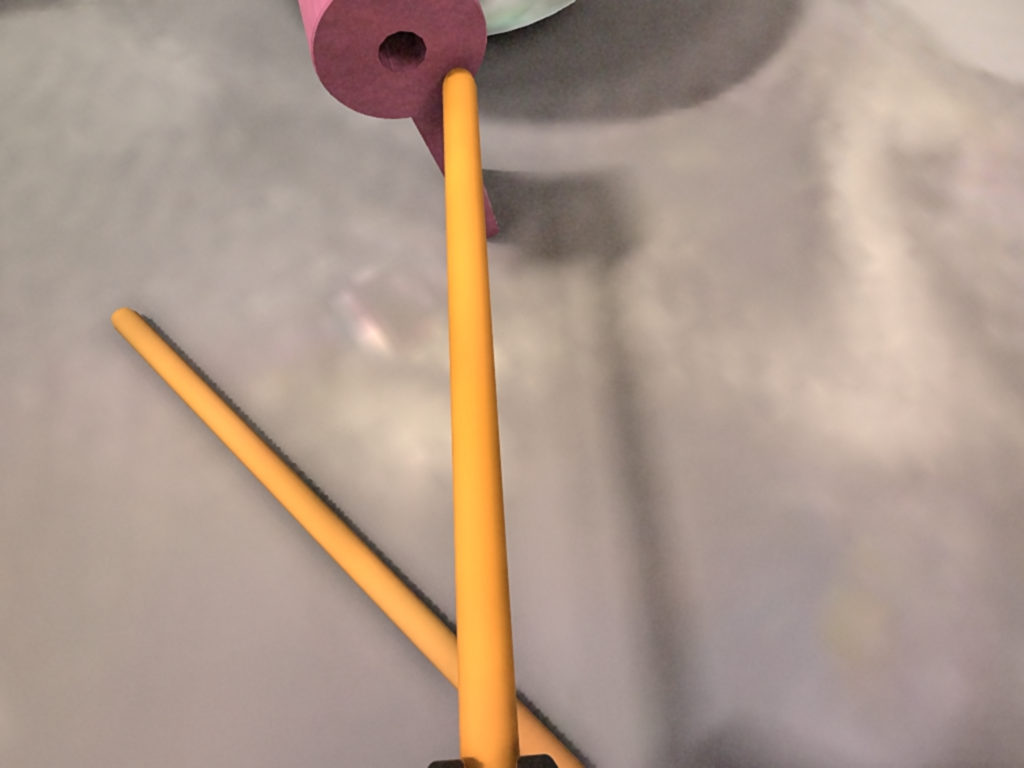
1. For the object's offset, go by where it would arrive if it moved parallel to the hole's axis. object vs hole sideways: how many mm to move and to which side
8.7 mm, left
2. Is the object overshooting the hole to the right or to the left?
right
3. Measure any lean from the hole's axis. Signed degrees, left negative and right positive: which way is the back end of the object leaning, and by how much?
-11.6°
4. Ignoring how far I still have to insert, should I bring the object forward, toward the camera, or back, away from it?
I should bring it forward.
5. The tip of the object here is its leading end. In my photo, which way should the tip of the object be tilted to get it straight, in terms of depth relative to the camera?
Toward the camera
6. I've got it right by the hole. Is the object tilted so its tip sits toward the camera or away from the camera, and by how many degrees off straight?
Tip away from the camera, 4.3°
